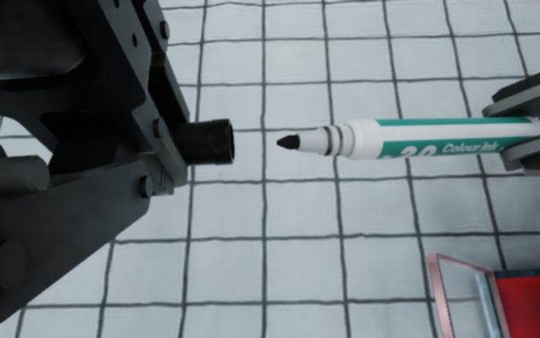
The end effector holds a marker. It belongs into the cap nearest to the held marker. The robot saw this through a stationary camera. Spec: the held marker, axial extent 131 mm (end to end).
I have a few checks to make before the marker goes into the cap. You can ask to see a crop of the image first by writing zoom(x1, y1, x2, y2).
zoom(190, 50, 380, 240)
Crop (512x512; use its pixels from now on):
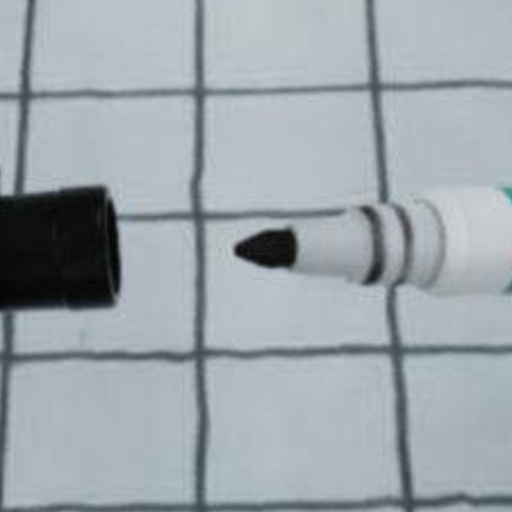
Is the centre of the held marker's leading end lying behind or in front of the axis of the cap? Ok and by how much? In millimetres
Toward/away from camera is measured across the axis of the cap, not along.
Hard to tell from this view: probably between 1.0 mm behind and 12.0 mm behind. I'd look again from closer, or from another side.
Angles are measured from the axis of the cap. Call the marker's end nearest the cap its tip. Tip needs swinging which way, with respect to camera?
Away from the camera.
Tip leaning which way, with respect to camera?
Toward the camera.
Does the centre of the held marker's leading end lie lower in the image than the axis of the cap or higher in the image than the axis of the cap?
Lower
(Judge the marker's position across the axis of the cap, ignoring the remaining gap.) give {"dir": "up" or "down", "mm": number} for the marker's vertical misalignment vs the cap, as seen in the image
{"dir": "down", "mm": 1.6}
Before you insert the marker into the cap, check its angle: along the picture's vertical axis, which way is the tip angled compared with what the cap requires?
Up
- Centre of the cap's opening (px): [113, 246]
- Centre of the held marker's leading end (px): [235, 250]
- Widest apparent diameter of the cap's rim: 99 px
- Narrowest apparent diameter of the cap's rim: 11 px
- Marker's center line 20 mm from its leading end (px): [365, 245]
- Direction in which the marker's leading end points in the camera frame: [-0.93, 0.05, -0.36]
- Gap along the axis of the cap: 15.8 mm
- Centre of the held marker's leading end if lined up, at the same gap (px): [234, 238]
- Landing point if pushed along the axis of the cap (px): [120, 258]
